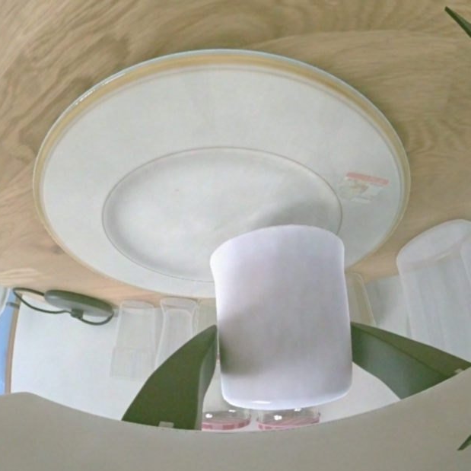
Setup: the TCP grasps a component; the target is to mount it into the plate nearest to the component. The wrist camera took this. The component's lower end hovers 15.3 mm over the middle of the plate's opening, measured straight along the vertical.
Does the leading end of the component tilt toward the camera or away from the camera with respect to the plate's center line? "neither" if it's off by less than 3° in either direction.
neither
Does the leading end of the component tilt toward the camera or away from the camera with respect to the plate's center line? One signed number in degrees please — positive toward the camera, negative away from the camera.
-1
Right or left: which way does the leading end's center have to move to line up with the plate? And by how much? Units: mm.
37.0 mm left
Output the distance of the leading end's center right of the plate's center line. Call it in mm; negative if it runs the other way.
37.0
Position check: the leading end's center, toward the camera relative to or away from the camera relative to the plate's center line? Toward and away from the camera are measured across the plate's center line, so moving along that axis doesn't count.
toward
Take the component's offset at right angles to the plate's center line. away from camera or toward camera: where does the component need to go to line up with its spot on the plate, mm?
away from camera, 12.6 mm
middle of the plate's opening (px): [221, 252]
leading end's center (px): [277, 261]
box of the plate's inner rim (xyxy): [46, 80, 396, 298]
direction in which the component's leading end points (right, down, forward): [-0.01, -0.87, 0.49]
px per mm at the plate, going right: 1.4
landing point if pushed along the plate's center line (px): [275, 240]
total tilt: 1°
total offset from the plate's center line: 39.1 mm
